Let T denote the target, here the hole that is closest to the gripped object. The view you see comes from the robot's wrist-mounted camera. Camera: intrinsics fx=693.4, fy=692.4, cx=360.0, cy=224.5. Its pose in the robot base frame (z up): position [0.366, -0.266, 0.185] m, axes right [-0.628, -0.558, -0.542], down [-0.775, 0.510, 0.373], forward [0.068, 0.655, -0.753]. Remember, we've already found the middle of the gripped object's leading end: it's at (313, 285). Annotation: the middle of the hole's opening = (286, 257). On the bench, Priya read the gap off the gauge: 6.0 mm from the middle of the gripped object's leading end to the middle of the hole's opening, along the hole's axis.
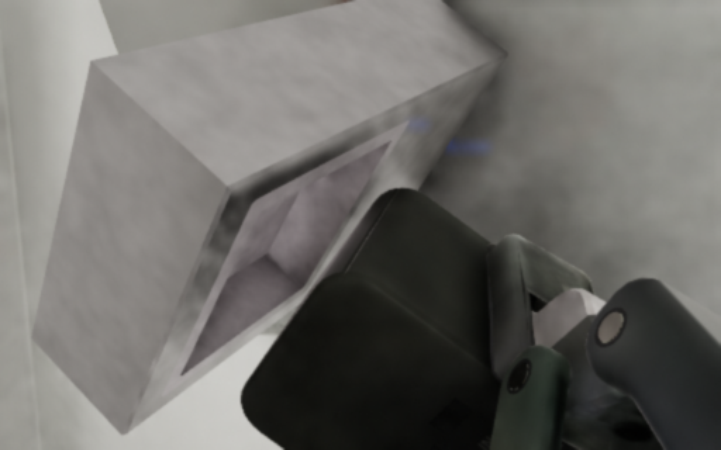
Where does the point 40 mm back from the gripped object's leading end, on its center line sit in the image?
(464, 394)

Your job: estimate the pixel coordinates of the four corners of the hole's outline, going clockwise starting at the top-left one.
(258, 212), (393, 138), (304, 287), (179, 377)

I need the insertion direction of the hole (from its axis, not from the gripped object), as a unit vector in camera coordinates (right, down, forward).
[-0.73, -0.65, 0.21]

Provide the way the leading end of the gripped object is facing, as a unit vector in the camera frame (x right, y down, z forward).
[-0.81, -0.59, -0.02]

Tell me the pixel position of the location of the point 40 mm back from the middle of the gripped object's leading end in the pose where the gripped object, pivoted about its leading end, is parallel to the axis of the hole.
(456, 416)

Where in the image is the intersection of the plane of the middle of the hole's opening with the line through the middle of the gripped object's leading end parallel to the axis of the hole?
(293, 266)

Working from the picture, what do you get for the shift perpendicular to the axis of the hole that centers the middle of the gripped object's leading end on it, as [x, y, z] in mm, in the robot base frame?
[1.5, -6.8, 6.3]

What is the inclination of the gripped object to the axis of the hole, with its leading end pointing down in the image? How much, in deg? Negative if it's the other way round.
7

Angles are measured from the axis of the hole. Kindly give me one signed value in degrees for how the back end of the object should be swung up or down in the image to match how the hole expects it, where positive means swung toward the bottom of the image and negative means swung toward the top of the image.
+7°

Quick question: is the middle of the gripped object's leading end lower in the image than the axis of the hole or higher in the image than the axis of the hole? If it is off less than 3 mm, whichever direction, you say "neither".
neither

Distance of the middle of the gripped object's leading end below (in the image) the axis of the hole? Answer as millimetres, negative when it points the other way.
0.3

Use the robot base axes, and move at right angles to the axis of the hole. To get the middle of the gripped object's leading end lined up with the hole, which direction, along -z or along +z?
+z

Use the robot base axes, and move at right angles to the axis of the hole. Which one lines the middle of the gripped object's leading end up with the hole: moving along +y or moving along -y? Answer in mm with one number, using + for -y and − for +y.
6.8

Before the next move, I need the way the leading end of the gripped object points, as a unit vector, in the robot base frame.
[0.96, 0.14, 0.23]

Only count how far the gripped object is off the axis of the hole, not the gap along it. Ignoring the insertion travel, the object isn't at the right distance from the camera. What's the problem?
It's too far from the camera.

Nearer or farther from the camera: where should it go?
nearer

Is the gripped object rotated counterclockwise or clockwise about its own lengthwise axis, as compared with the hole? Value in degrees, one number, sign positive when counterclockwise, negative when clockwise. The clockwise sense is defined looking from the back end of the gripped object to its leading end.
-8

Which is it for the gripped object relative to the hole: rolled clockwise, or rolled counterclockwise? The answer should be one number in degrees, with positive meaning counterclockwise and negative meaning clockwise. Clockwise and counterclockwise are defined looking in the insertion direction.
-8

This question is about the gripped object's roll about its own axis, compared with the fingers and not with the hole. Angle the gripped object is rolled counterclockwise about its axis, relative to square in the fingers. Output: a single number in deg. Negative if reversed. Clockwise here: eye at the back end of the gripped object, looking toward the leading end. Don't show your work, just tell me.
1

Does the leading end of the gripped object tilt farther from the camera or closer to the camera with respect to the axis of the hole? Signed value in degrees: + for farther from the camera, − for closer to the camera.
-12

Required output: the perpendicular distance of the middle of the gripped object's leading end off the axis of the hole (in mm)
9.4 mm
